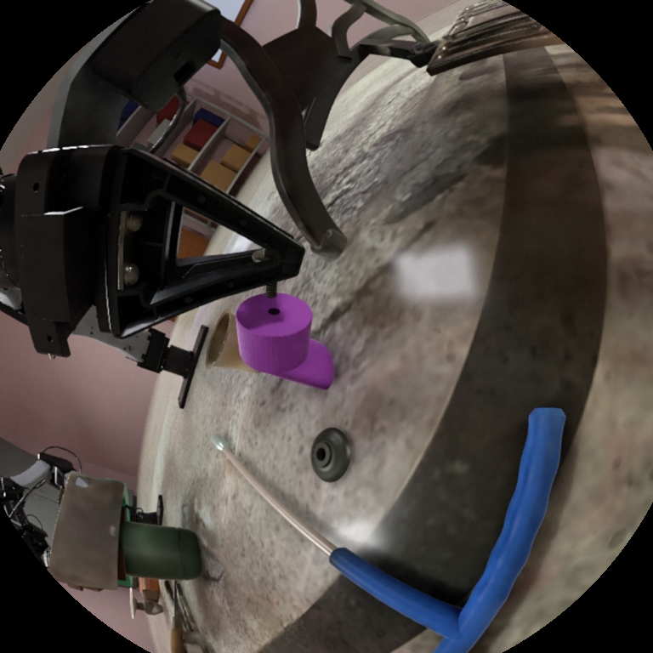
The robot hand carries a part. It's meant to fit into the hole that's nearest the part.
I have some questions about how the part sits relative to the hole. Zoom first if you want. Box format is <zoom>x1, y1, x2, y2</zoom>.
<zoom>210, 230, 320, 340</zoom>
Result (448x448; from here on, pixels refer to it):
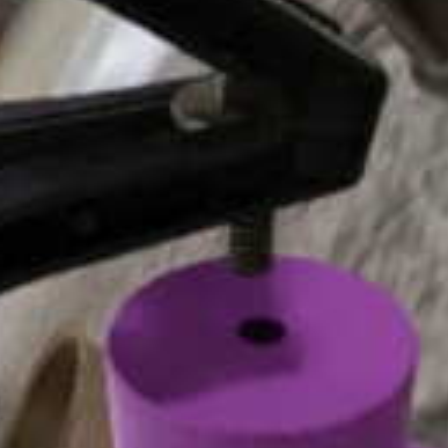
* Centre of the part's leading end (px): [249, 270]
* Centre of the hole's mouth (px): [262, 331]
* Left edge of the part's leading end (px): [226, 269]
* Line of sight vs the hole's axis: 56.2°
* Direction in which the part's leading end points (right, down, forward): [-0.15, 0.80, 0.59]

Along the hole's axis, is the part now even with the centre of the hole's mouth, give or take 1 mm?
No
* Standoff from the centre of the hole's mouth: 10.3 mm
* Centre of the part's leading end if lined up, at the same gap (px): [263, 263]
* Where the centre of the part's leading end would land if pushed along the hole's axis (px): [249, 338]

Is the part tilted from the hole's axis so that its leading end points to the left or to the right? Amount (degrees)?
Left, 1.1°

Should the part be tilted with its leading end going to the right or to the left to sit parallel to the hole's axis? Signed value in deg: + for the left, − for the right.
-1.1

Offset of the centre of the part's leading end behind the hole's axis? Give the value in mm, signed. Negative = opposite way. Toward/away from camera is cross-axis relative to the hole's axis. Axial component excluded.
-1.7
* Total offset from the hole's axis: 2.4 mm
